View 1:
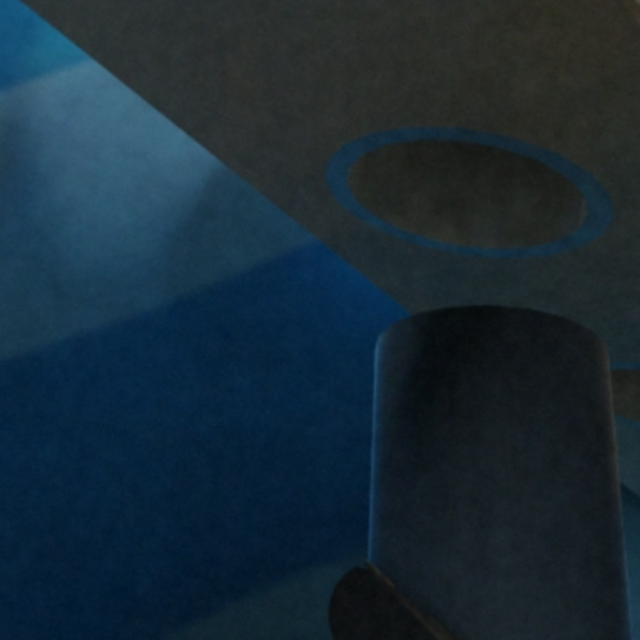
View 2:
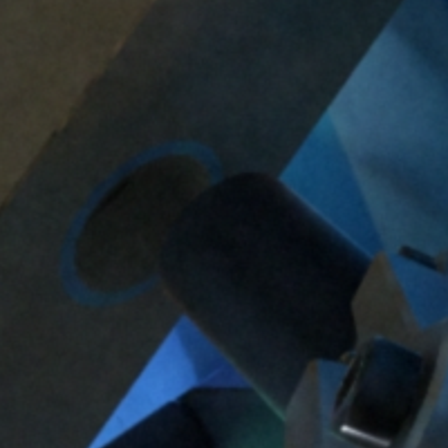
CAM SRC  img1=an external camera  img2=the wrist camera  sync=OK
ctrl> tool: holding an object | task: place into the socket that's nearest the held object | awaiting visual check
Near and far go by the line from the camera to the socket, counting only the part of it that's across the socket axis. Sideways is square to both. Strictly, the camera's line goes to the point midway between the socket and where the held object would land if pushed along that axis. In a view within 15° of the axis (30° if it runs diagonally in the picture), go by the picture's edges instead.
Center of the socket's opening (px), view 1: [461, 198]
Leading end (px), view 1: [487, 353]
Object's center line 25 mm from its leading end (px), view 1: [492, 556]
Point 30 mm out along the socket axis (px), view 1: [419, 418]
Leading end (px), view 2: [229, 241]
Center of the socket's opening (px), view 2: [146, 224]
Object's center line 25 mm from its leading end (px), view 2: [316, 323]
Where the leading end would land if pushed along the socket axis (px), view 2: [162, 185]
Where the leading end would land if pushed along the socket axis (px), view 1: [509, 224]

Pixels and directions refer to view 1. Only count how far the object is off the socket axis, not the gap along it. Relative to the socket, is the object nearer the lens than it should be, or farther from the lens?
Farther

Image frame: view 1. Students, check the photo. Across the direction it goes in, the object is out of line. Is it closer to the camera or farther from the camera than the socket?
Farther

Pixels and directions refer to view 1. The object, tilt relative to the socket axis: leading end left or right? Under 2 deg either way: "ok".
Left

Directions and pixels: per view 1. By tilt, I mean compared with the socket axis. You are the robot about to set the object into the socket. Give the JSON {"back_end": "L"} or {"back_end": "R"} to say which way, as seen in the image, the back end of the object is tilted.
{"back_end": "R"}

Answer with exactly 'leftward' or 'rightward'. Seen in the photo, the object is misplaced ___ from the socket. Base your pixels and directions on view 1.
rightward

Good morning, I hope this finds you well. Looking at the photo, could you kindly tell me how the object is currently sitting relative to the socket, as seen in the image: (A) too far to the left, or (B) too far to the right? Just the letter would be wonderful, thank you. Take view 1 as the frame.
B

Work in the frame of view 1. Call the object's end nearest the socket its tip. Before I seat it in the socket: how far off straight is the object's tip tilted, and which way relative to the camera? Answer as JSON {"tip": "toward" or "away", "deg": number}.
{"tip": "away", "deg": 6}

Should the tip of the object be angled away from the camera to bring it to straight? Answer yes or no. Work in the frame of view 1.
no
